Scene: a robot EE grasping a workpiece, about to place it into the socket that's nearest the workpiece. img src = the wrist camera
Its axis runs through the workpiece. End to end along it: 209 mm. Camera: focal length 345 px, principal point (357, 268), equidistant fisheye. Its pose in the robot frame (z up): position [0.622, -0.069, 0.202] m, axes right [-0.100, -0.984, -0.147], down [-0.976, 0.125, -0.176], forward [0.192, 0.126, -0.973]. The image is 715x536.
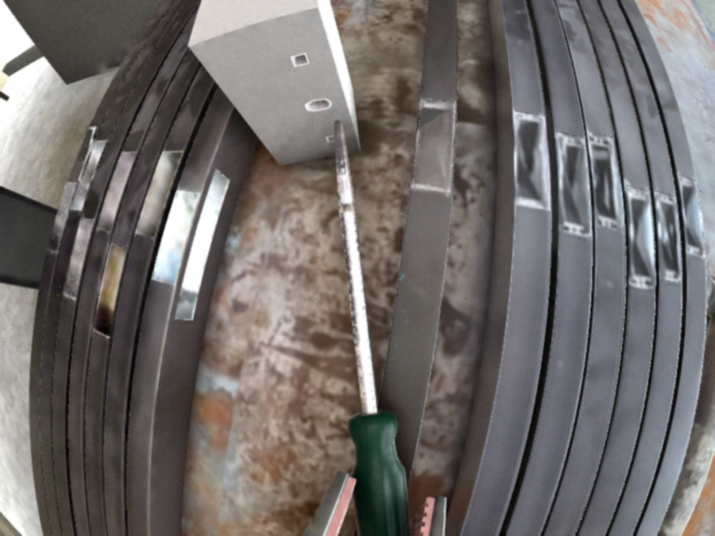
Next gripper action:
Shift the workpiece 8.3 mm left and 2.2 mm closer to the camera. Then slide it straight in.
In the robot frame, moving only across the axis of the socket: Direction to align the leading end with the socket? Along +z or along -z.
+z
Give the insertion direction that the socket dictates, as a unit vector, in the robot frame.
[1.00, 0.00, 0.00]
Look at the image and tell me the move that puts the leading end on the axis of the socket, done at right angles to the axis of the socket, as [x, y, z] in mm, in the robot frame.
[0.0, 7.8, 3.6]
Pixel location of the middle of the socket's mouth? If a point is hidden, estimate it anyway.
(318, 105)
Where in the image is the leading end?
(337, 120)
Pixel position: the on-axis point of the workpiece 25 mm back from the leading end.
(342, 166)
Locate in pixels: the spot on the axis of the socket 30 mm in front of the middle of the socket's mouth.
(322, 159)
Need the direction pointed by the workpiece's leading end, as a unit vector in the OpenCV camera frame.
[-0.11, -0.97, 0.22]
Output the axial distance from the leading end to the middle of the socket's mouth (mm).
8.5
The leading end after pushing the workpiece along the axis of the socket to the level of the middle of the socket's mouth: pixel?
(336, 106)
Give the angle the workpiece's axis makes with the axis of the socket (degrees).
2
